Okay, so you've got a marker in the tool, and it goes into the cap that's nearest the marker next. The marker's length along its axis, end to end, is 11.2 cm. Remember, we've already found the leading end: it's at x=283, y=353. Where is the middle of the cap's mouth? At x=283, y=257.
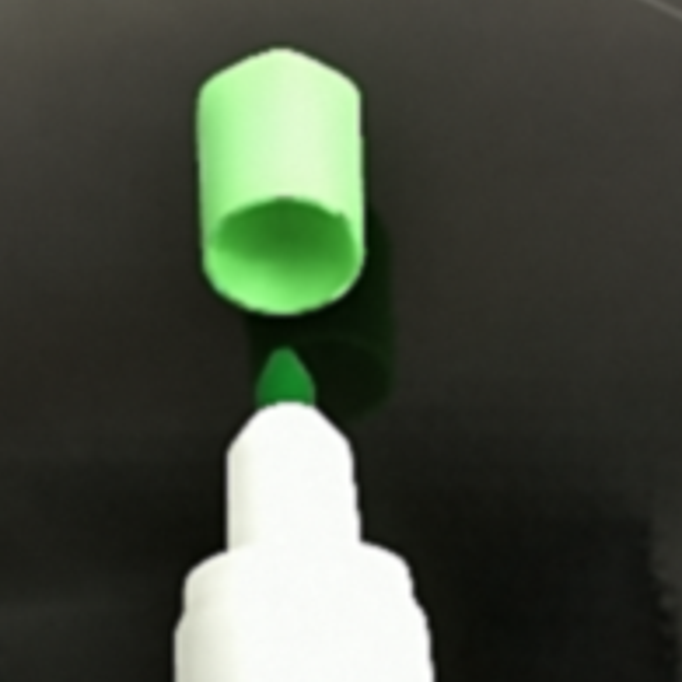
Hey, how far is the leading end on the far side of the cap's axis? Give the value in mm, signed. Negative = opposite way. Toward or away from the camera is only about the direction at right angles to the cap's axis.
-7.5
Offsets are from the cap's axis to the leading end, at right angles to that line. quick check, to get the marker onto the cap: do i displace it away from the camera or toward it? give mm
away from the camera, 7.5 mm
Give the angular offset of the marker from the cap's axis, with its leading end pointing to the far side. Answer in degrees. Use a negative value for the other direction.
-11
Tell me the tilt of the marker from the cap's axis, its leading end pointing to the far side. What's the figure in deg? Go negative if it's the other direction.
-11
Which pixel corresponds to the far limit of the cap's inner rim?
x=285, y=310
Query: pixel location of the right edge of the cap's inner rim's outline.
x=357, y=254
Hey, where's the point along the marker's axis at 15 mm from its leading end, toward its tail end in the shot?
x=293, y=528
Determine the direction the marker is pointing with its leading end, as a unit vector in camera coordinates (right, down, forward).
[-0.10, -0.84, 0.53]
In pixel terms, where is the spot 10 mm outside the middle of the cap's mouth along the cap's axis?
x=286, y=332
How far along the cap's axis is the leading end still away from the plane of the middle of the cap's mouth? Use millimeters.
19.7 mm
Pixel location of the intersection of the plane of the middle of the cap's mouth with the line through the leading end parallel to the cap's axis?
x=277, y=197
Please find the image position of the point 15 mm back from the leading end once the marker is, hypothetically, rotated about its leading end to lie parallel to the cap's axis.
x=290, y=509
